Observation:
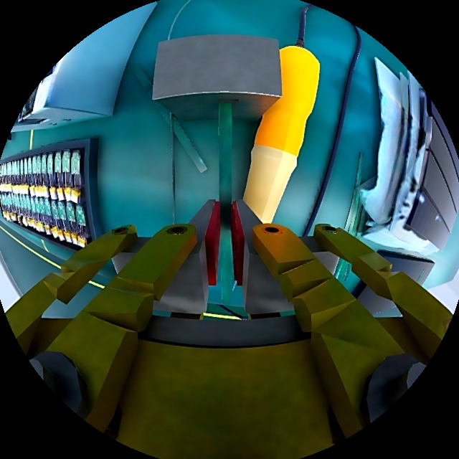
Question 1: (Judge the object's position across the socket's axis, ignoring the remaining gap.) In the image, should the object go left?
No

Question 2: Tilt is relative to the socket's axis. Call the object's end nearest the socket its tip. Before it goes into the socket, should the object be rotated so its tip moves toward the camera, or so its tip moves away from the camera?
It should be rotated so its tip moves toward the camera.

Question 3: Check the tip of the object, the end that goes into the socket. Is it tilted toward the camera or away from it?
Away from it

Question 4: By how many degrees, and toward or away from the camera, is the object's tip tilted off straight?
5 degrees, away from the camera.

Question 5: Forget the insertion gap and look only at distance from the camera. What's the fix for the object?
Move it toward the camera.
